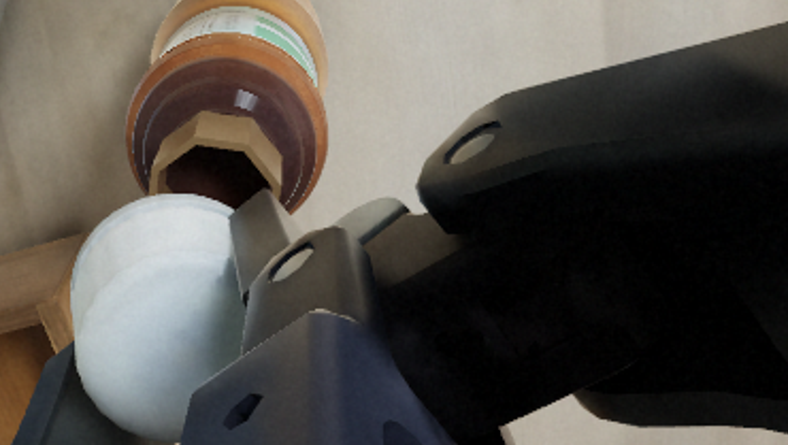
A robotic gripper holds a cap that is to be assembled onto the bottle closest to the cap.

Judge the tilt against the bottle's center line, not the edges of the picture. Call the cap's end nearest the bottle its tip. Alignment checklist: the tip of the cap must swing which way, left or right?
right
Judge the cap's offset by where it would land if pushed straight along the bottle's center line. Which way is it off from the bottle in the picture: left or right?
Left
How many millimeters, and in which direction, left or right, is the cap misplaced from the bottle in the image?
2.9 mm, left
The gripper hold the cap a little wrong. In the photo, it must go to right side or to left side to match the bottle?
Right side
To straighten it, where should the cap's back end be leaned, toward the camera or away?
It should be leaned away from the camera.
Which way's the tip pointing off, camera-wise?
Away from the camera.
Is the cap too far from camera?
Yes
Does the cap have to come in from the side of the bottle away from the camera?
Yes
